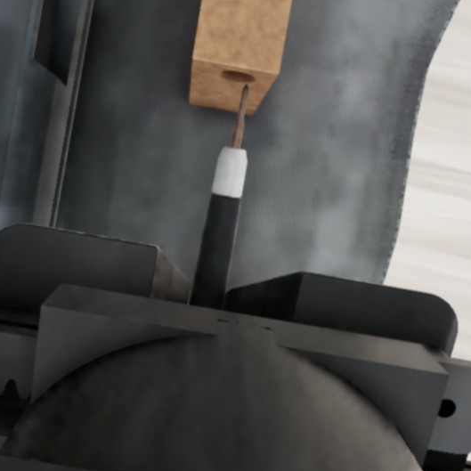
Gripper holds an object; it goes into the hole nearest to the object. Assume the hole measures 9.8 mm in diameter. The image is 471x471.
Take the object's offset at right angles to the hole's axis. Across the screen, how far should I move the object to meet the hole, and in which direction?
3 mm to the left
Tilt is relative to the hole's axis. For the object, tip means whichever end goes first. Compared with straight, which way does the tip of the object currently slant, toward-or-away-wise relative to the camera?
Toward the camera
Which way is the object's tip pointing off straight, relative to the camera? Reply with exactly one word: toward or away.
toward
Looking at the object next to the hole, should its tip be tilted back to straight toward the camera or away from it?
Its tip should be tilted back away from the camera.
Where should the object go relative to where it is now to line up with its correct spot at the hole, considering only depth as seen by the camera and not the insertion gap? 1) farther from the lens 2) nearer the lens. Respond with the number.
2
